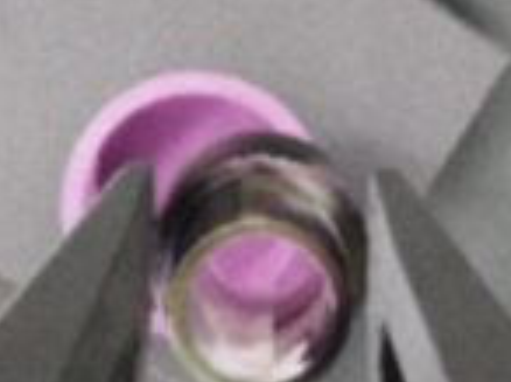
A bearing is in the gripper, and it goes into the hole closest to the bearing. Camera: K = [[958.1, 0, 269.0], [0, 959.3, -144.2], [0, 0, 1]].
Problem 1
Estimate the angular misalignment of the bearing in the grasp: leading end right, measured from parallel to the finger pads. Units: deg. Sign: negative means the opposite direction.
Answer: 0

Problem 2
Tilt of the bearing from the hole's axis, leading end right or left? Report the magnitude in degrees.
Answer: 1° right

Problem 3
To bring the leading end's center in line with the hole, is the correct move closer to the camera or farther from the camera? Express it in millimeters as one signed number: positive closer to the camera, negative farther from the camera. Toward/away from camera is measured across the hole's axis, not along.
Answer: -2.2

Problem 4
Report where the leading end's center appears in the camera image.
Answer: (260, 232)

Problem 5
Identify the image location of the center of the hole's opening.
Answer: (194, 204)

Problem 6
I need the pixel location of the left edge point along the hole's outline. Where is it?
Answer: (81, 199)

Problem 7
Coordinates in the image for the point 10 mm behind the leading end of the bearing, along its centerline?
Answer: (259, 270)

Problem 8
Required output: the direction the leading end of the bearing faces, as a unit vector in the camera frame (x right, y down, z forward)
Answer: [0.00, -0.01, 1.00]

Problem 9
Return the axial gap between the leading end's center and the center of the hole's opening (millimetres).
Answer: 14.8

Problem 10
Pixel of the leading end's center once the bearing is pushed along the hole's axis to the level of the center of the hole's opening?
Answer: (258, 191)

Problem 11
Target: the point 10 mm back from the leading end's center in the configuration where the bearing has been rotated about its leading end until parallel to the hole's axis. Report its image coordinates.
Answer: (262, 268)

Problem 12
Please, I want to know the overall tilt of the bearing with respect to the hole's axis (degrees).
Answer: 2
